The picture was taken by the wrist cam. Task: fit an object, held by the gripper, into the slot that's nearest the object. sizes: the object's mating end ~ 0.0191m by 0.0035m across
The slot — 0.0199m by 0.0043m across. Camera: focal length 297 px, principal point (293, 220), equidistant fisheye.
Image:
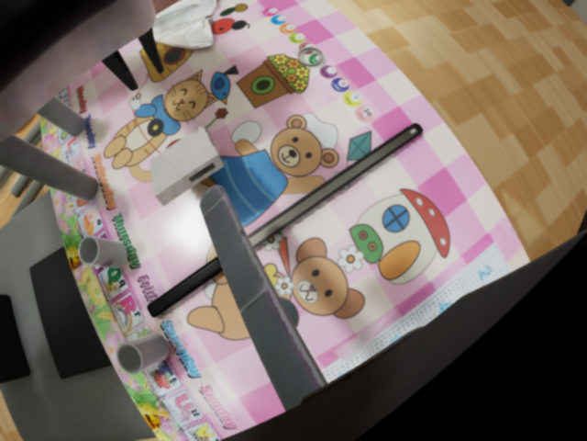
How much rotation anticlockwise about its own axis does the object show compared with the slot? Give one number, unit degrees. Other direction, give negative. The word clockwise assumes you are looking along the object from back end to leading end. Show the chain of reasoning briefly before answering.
Across its leading end, its midline runs from (203, 197) to (215, 184)
Matched to the slot, that would run from (201, 196) to (217, 186)
So it's rolled about 15° anticlockwise
Answer: 15
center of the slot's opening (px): (202, 172)
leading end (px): (209, 191)
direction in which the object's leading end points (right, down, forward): [-0.44, -0.62, 0.65]
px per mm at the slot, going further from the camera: 1.2
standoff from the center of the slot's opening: 19.0 mm
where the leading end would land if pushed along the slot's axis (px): (203, 175)
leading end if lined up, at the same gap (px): (208, 188)
